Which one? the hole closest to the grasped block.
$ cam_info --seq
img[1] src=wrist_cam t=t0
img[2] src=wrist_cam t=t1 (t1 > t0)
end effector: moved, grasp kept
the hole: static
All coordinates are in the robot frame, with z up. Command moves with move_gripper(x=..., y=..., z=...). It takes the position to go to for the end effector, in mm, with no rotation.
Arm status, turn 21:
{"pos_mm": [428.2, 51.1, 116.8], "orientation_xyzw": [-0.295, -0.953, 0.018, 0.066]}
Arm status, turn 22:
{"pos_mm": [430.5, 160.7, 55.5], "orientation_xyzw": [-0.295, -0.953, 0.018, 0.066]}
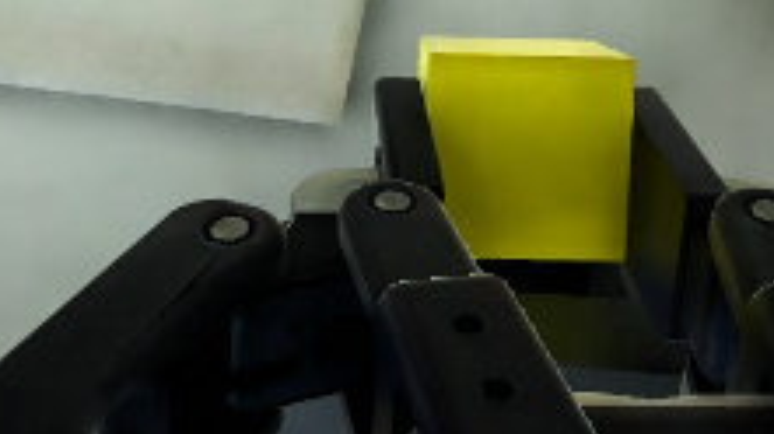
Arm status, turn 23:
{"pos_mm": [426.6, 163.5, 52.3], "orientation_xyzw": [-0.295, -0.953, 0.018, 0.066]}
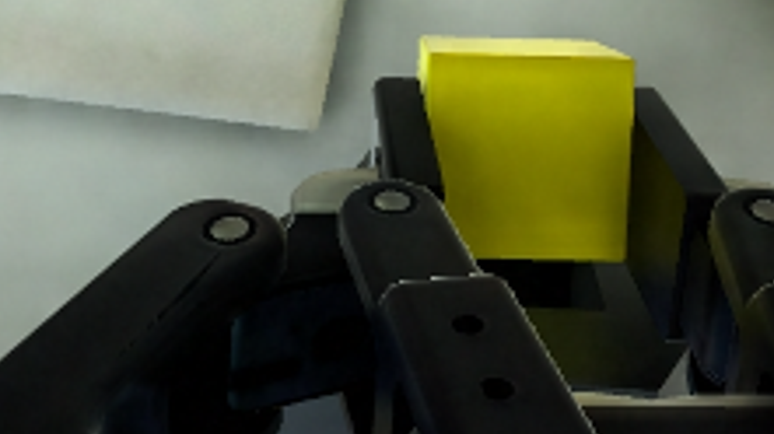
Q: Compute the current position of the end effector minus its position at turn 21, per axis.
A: [-1.6, 112.4, -64.5]
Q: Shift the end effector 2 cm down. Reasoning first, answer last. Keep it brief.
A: Now at [426.6, 163.5, 52.3]
Move by [0.0, 0.0, -20.0]
x: 426.6 + 0.0 = 426.6
y: 163.5 + 0.0 = 163.5
z: 52.3 - 20.0 = 32.3
Answer: move_gripper(x=426.6, y=163.5, z=32.3)
